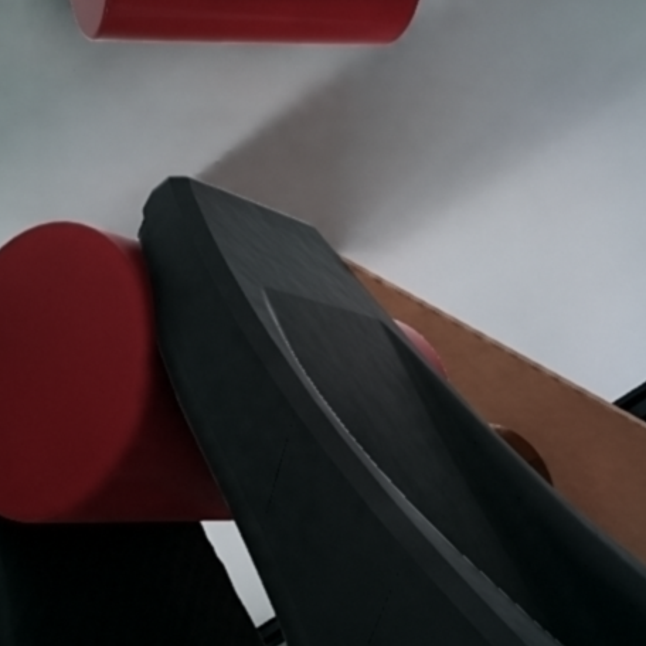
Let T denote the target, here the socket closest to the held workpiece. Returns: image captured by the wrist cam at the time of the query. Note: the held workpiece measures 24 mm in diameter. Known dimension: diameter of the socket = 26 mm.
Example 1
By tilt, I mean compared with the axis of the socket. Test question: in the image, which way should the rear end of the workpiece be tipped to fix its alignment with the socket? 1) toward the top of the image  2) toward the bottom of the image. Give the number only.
1

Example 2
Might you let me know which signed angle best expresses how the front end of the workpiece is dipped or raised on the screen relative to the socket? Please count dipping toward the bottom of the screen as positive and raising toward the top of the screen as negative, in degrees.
-5°

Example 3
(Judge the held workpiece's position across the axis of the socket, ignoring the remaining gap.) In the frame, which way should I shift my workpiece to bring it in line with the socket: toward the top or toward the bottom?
bottom

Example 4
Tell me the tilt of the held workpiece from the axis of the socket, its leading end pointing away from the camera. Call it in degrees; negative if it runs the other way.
+4

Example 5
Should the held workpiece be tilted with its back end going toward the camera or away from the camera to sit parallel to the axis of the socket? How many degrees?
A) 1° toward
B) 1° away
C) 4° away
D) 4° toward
C

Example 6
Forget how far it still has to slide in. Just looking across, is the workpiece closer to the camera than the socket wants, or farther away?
closer

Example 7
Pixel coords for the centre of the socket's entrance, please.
(472, 511)

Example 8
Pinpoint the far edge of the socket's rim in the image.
(400, 489)

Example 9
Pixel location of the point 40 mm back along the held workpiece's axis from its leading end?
(117, 380)

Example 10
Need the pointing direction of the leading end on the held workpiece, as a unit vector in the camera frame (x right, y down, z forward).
[0.55, 0.15, 0.82]

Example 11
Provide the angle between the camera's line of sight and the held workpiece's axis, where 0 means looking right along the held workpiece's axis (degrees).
32°

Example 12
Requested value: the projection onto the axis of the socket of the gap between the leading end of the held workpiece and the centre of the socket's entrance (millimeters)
34 mm

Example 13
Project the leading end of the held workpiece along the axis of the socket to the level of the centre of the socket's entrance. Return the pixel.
(498, 459)

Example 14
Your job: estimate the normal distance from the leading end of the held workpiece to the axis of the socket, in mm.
8 mm
